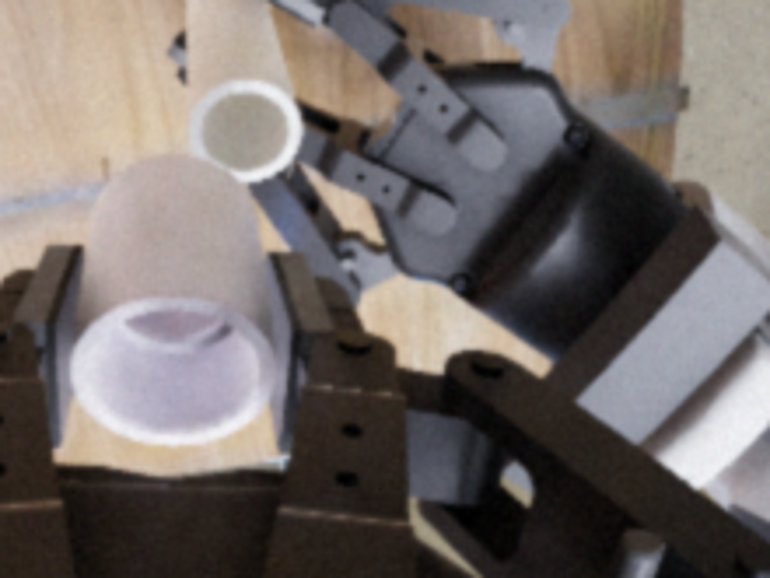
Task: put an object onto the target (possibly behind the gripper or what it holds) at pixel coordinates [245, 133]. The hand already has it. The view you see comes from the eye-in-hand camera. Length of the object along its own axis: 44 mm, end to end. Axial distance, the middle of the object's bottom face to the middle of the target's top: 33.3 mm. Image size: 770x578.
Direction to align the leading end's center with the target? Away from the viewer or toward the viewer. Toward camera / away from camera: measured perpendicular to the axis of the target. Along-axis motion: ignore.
toward
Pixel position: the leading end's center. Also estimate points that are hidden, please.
(175, 226)
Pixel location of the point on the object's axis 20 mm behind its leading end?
(174, 287)
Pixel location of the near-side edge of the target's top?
(243, 80)
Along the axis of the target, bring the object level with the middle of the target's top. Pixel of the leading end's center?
(176, 149)
